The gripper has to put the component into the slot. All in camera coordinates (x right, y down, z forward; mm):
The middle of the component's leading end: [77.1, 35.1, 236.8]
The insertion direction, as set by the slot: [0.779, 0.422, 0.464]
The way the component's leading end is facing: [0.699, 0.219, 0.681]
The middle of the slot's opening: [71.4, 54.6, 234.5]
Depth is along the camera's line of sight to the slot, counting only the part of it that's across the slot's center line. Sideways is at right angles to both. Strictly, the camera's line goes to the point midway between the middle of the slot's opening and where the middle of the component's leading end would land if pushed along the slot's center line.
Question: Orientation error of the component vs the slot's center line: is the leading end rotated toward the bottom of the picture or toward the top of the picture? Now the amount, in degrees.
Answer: 8 deg up

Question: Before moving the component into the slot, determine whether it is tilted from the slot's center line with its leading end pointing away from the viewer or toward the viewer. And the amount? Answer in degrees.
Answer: 16 deg away

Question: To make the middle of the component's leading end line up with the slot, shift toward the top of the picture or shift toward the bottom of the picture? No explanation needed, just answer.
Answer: down
